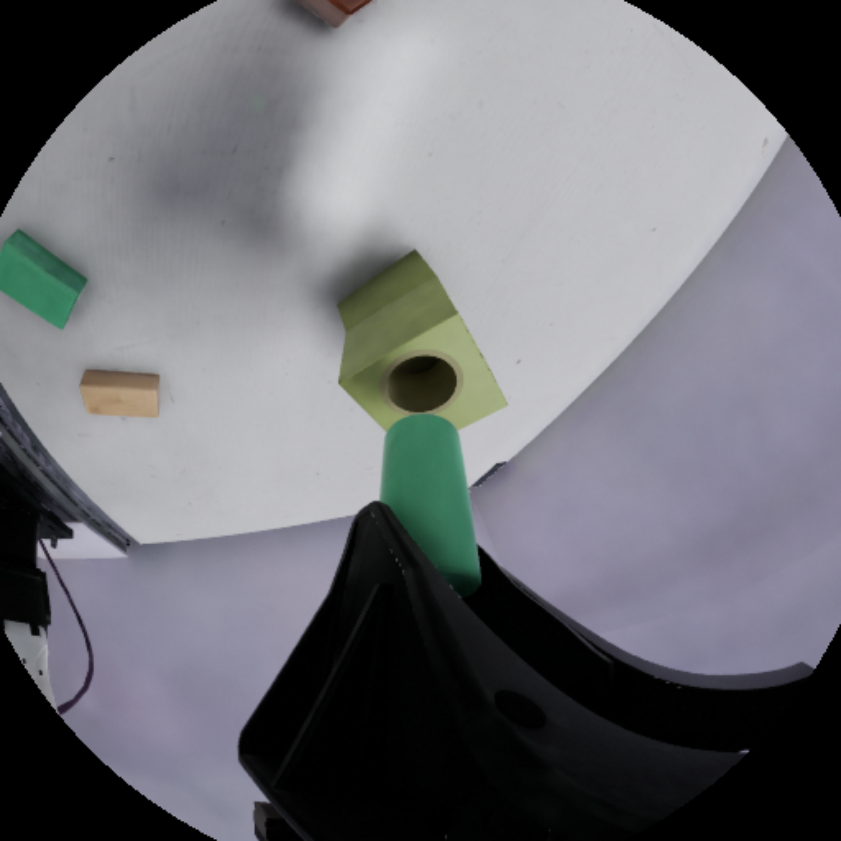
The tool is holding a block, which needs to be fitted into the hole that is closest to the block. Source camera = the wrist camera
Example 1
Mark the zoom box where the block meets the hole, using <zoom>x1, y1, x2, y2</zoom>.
<zoom>200, 290, 540, 630</zoom>
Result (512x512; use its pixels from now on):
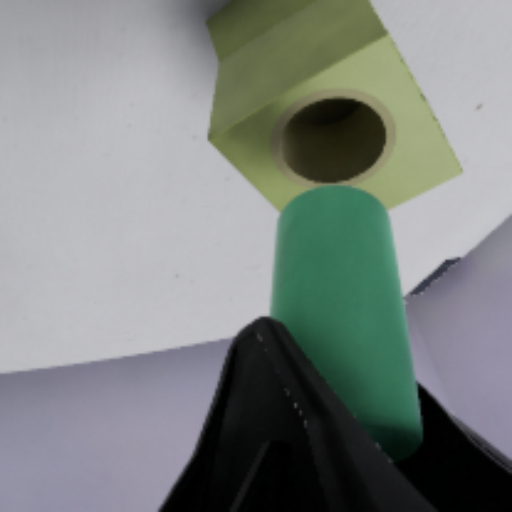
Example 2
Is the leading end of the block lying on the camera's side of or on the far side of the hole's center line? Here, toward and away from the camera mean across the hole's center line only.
far side
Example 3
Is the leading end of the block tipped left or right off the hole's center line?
right
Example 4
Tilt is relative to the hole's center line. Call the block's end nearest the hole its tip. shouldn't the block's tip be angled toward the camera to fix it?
yes
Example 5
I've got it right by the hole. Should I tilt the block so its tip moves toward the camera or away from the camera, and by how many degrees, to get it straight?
Tip toward the camera, 4°
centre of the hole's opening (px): [333, 143]
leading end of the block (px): [333, 226]
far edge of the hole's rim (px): [340, 182]
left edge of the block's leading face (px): [277, 233]
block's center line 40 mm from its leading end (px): [338, 355]
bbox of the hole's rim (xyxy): [280, 97, 386, 183]
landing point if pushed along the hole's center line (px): [321, 154]
